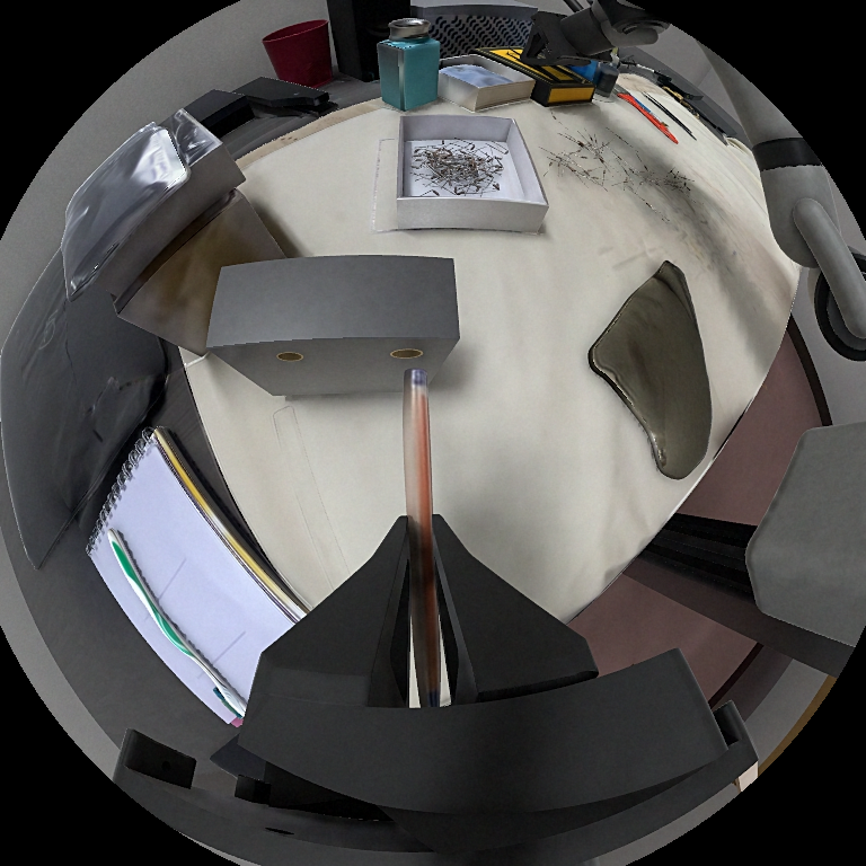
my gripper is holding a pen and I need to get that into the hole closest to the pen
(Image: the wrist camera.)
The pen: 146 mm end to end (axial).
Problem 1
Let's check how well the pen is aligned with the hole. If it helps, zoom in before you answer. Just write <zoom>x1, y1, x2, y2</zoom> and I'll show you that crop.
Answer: <zoom>310, 320, 470, 480</zoom>
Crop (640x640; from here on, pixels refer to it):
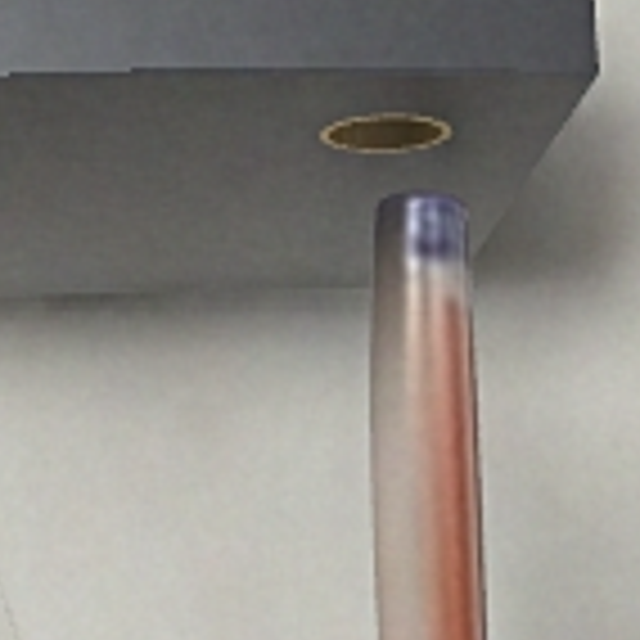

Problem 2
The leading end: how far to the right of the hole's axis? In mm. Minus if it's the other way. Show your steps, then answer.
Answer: Leading end at [420, 208], hole at [385, 134]
Gap along the axis ≈ 8.0 mm
Pushed straight in, it lands at [418, 134]
Its miss has a component of 32.1 px to the right
Scale that way ≈ 9.83 px/mm
Offset = 32.1 / 9.83 = 3.3 mm
Answer: 3.3

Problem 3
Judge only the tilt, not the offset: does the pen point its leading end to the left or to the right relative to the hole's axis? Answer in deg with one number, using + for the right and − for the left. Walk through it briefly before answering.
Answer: Leading end at [420, 208]
30 mm back along its center line: [429, 500]
If it were straight, that would be at [431, 507]
The difference has a component of 2.7 px to the left
At about 10.48 px/mm, that's 2.7 / 10.48 = 0.3 mm
Its tail end leans asin(0.3 / 30) = 1° that way, so its leading end points to the right
Answer: 1

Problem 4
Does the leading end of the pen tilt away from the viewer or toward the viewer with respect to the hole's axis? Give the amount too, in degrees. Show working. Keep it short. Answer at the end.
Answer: If it were straight, the pen would be seen about 74° from end-on
It's seen about 64° from end-on
Its tail end leans 74 - 64 = 10° toward the viewer, so its leading end points away from the viewer
Answer: 10° away

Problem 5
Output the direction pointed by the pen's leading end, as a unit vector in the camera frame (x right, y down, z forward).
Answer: [-0.04, -0.97, 0.26]
